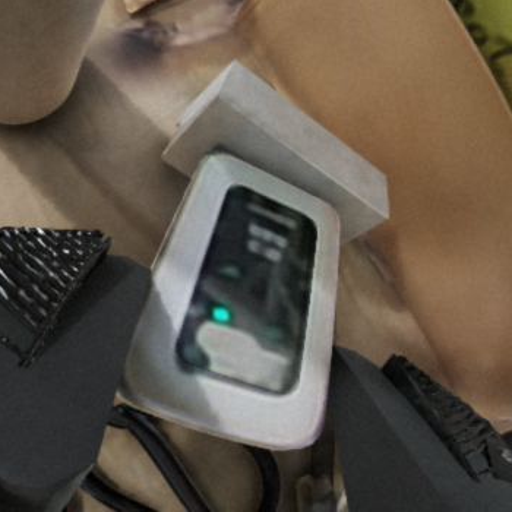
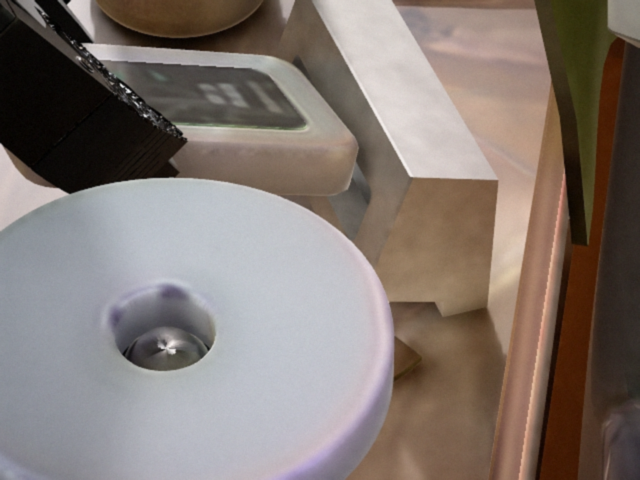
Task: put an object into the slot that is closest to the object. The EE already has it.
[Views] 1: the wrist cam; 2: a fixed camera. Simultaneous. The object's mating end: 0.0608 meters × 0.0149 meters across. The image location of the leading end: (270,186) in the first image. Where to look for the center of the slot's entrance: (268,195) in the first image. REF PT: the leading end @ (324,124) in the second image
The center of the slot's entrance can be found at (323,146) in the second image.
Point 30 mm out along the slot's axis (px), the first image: (255,253)
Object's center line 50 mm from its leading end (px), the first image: (245,292)
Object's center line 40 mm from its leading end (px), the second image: (194,117)
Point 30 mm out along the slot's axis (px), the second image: (227,142)
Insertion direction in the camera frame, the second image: [0.89, 0.02, 0.45]
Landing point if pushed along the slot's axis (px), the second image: (326,124)
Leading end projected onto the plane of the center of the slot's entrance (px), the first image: (270,185)
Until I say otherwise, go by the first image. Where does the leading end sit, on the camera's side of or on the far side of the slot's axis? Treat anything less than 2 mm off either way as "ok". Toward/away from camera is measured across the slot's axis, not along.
Camera's side
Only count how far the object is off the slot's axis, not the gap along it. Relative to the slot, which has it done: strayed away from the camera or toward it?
toward
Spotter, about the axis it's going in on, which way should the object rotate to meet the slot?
Clockwise
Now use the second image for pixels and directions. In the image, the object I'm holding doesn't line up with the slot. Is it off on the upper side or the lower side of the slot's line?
upper
